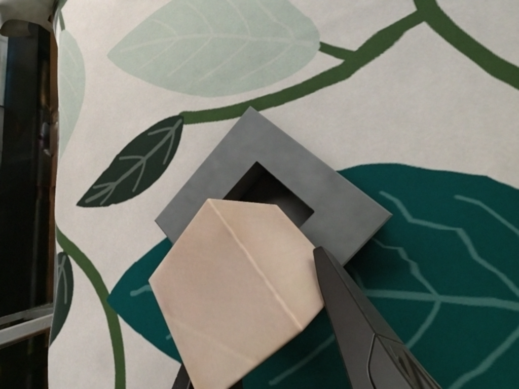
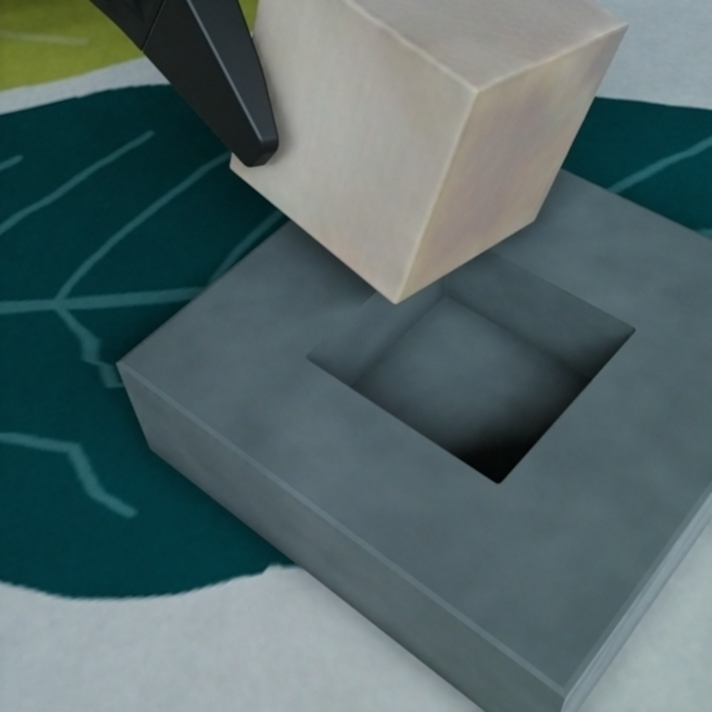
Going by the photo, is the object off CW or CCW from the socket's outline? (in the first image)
It's off 3° CW.
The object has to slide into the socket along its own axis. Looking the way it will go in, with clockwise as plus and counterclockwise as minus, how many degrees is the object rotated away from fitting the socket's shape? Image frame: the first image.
+3°
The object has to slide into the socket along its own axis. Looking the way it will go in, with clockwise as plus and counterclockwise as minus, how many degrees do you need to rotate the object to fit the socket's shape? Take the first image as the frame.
-3°
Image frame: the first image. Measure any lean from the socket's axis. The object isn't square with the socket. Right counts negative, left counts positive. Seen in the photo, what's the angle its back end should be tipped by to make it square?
-16°
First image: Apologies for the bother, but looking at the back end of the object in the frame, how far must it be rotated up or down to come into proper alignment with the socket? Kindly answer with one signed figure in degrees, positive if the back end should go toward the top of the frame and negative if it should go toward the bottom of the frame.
+3°
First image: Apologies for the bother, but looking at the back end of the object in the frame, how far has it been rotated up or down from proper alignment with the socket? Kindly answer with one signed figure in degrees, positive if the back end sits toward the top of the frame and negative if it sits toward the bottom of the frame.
-3°
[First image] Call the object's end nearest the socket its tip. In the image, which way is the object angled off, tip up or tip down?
Tip up
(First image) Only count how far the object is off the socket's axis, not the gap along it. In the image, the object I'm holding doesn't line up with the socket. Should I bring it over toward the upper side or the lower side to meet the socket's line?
upper
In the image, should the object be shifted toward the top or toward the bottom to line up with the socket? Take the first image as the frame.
Toward the top
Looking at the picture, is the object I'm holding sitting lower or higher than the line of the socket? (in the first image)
lower
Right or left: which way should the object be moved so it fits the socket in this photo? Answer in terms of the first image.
left
